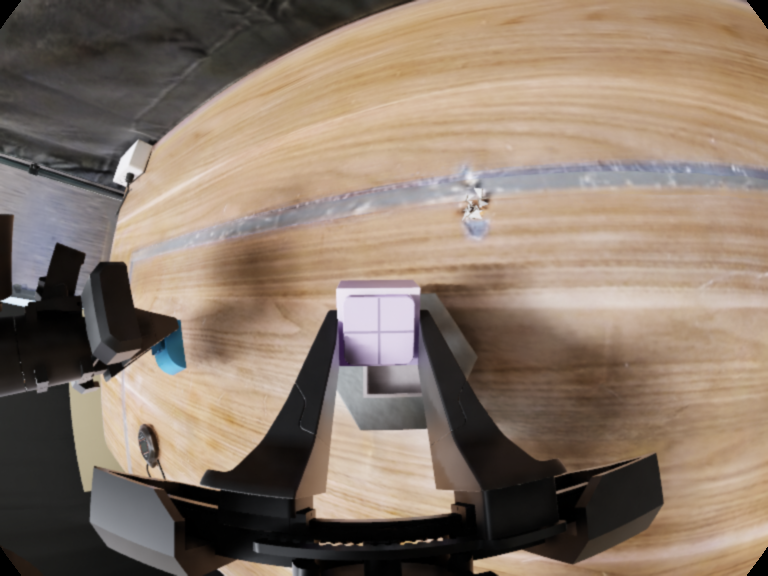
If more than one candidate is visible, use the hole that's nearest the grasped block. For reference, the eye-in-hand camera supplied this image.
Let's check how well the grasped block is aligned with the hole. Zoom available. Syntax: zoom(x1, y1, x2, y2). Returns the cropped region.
zoom(290, 220, 510, 440)
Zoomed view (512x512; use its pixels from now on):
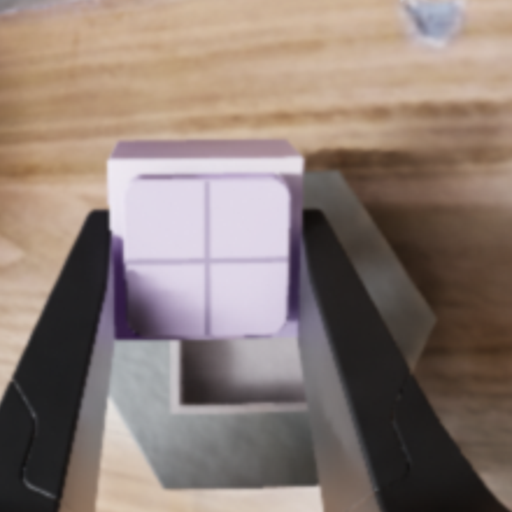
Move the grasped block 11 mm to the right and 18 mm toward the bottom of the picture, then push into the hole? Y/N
No. Tilt the grasped block's back end 4 deg to the left and 29 deg toward the top of the picture, pivoting on its leading end. Then make that move, and guide it straight in.
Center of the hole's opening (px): (255, 327)
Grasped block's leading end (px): (202, 222)
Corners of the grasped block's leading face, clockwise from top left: (117, 140), (287, 138), (283, 297), (122, 300)
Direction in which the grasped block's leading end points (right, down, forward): [-0.05, -0.18, 0.98]
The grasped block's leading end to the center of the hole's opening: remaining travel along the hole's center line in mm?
Can't tell exactly when looking along the axis: about 21 to 38 mm. A look from the side would settle it.
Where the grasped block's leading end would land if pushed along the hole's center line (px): (207, 250)
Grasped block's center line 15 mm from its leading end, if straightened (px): (199, 201)
